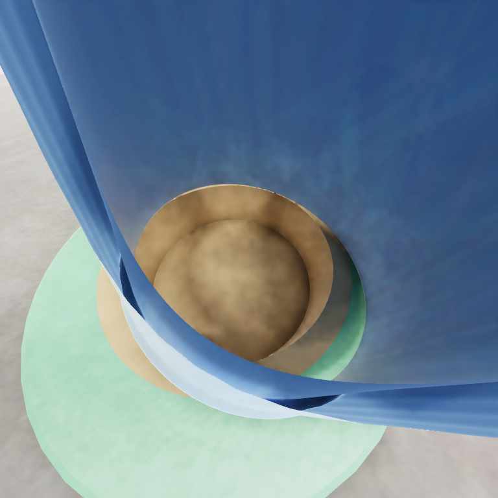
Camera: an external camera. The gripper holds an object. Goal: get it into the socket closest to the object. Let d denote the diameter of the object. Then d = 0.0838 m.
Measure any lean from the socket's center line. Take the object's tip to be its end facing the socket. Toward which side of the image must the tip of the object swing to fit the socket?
Right

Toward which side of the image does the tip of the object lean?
Left

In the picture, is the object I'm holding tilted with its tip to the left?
Yes

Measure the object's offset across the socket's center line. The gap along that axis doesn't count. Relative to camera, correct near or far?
Far

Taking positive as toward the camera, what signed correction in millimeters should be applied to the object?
-10.6 mm

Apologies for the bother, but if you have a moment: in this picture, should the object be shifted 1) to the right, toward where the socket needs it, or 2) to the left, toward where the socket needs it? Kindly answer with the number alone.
2

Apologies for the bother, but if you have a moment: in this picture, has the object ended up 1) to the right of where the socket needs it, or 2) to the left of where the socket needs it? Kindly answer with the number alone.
1

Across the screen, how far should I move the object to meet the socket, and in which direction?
13.2 mm to the left
